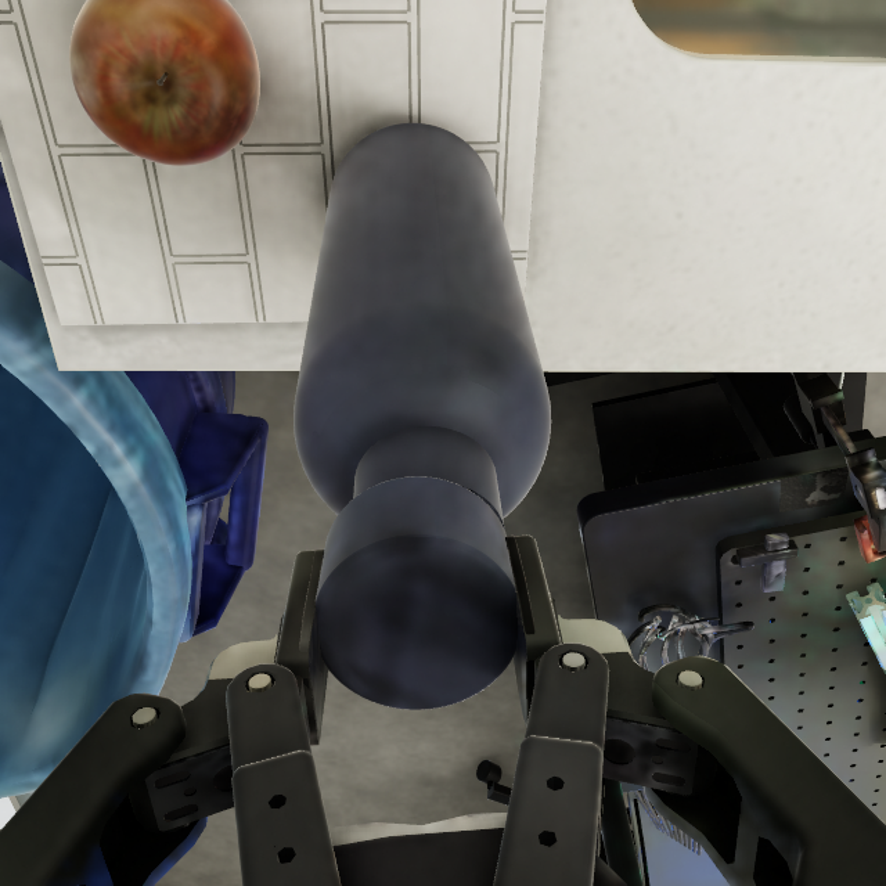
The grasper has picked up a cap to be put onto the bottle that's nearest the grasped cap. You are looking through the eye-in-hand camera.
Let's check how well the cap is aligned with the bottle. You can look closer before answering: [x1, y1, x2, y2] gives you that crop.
[230, 480, 570, 820]
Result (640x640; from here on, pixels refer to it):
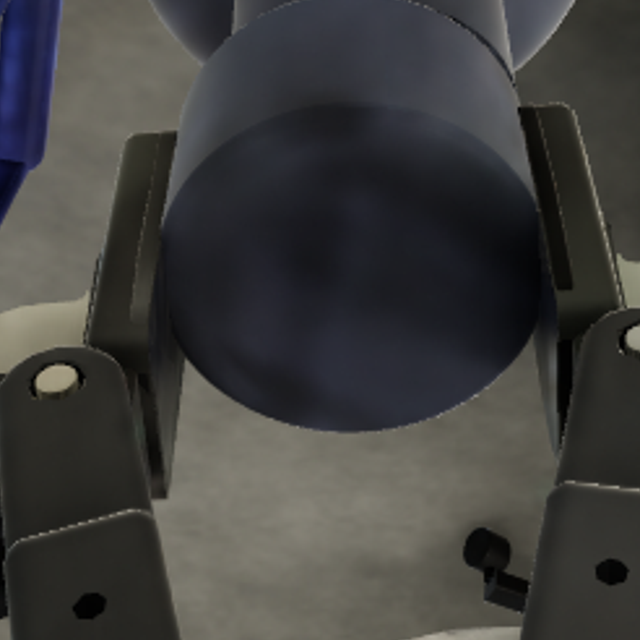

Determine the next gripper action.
Swing the cap's back end 13 deg away from the camera, pivoting on its leading end. Shift the cap 3 mm right and 1 mm away from the camera. Then push it straight on.
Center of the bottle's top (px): [373, 114]
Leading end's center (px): [352, 145]
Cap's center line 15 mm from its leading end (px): [352, 215]
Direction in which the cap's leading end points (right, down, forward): [-0.03, -0.40, 0.91]
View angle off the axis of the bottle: 43 deg
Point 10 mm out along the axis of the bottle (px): [376, 171]
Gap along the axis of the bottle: 6 mm
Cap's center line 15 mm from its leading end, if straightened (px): [354, 237]
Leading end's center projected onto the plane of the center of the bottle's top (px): [351, 110]
